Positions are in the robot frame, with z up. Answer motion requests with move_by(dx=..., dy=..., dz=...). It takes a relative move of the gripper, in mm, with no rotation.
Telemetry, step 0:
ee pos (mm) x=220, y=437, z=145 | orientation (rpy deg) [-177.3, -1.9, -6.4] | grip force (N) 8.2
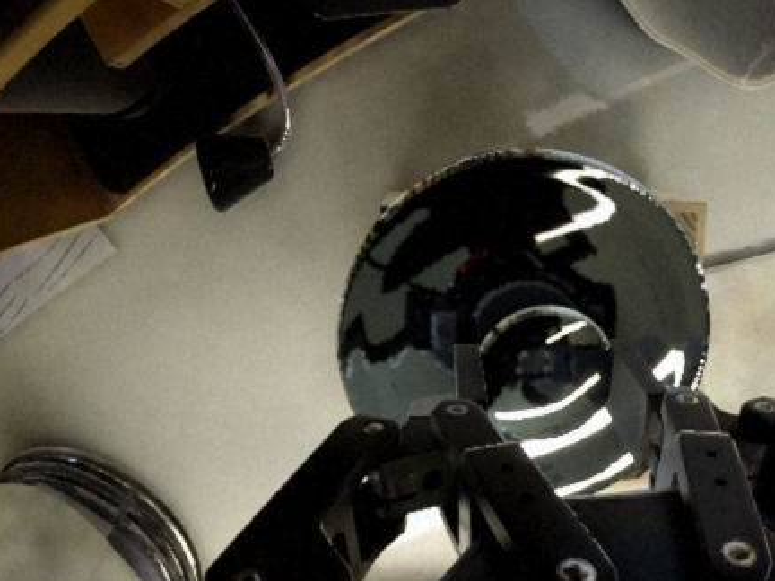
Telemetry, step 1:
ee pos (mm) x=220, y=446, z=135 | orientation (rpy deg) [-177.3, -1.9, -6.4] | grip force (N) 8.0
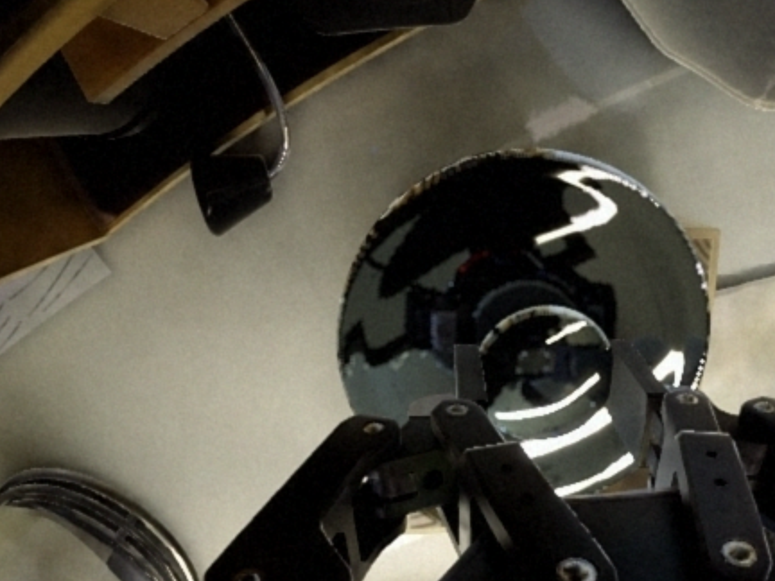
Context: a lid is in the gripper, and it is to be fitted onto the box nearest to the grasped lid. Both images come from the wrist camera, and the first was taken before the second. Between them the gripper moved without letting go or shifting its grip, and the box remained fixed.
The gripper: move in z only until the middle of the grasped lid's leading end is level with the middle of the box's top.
move_by(dx=0, dy=0, dz=-14)

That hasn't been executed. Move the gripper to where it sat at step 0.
move_by(dx=0, dy=-9, dz=10)

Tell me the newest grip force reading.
8.0 N

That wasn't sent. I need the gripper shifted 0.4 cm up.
move_by(dx=0, dy=0, dz=4)
